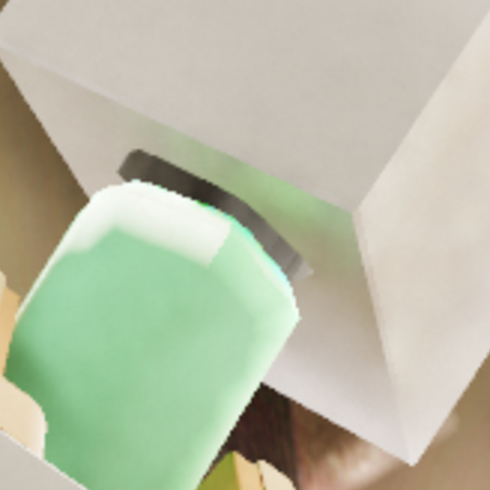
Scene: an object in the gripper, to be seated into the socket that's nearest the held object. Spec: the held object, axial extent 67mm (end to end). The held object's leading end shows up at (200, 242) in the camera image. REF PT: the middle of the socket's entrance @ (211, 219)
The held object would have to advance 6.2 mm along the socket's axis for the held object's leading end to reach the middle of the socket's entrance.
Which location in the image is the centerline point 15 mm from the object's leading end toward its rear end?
(122, 366)
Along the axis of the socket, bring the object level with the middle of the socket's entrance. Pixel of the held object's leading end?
(235, 189)
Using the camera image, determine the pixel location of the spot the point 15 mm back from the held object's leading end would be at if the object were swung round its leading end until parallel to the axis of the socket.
(115, 369)
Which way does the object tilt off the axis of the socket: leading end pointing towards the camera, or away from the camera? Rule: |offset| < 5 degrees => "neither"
away
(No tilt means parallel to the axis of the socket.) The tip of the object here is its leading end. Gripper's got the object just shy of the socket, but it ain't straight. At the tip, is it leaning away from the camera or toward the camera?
Away
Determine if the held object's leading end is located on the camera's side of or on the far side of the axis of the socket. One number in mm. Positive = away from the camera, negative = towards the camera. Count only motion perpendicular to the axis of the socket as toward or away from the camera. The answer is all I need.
-14.3
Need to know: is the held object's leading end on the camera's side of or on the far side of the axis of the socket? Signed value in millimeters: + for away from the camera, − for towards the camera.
-14.3
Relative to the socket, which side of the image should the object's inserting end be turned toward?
Right
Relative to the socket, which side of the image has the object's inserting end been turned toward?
Left
